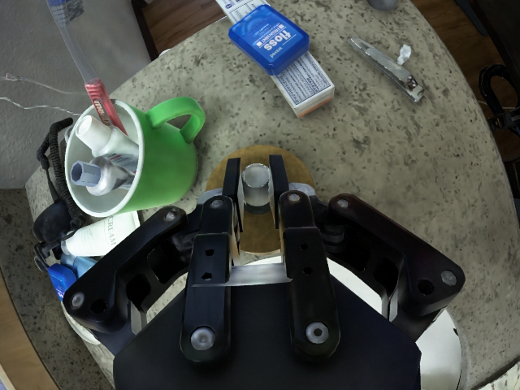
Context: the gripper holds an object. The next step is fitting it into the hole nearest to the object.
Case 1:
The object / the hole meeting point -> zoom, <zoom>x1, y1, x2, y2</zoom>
<zoom>210, 150, 310, 250</zoom>
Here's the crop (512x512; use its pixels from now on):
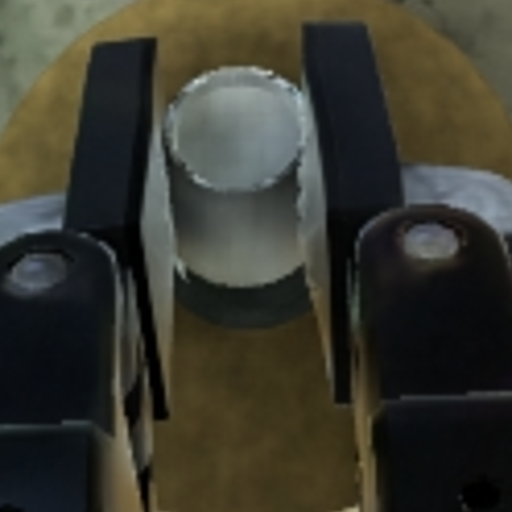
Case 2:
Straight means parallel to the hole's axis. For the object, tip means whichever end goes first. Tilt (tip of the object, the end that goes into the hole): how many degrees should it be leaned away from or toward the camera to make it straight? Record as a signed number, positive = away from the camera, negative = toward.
9°
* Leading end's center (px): [244, 215]
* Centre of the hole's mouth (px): [251, 230]
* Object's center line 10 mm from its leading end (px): [240, 172]
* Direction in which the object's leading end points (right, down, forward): [0.04, 0.44, 0.89]
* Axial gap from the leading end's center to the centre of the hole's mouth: 8.6 mm
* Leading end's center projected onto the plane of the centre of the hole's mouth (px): [251, 236]
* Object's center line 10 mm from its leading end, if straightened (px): [236, 187]
